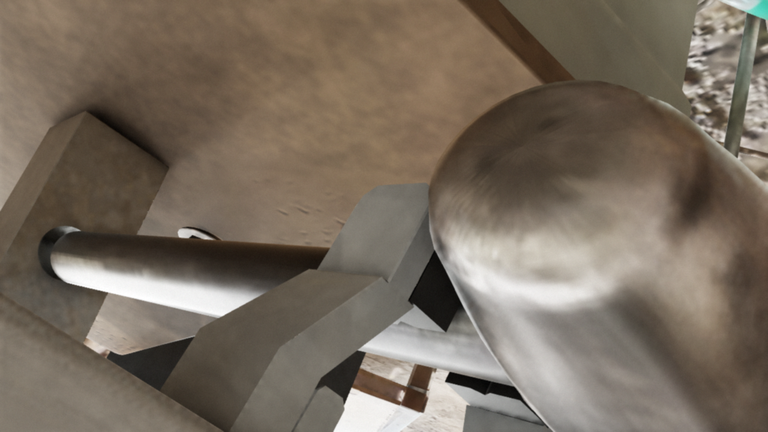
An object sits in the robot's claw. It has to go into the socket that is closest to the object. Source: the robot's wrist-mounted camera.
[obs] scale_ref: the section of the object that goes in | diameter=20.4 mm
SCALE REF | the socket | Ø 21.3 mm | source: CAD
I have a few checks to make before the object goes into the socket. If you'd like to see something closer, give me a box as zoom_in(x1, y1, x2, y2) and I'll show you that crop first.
zoom_in(20, 170, 230, 380)
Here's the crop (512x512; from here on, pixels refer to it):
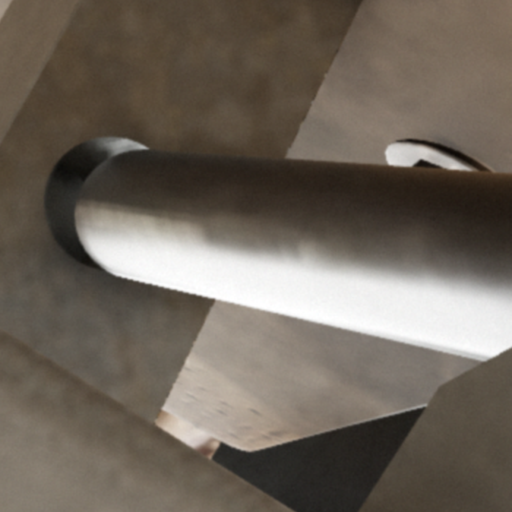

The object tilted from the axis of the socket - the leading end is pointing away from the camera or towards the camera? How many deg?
Away, 7°

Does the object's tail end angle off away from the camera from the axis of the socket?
No

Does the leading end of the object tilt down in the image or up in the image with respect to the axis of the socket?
Up

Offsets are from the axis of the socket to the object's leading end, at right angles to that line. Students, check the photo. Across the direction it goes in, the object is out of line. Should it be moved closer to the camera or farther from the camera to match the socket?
Closer

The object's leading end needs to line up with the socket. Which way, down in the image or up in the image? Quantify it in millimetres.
Up, 2.4 mm

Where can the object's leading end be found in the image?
[142, 214]

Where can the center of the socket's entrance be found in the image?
[113, 203]

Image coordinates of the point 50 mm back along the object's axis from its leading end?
[269, 232]

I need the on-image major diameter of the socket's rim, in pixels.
138 px

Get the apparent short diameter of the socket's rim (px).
132 px

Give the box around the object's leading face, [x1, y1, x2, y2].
[73, 149, 207, 279]

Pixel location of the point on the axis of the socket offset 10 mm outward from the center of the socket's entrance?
[142, 198]

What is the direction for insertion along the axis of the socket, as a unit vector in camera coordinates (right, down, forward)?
[-0.72, 0.12, 0.68]

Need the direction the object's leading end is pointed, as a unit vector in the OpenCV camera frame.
[-0.65, -0.01, 0.76]

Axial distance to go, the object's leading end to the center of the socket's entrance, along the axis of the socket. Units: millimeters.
6.6 mm

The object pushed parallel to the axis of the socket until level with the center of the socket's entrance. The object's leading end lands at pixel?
[123, 217]

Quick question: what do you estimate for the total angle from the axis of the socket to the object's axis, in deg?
9°

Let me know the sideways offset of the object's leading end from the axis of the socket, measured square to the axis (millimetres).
2.6 mm
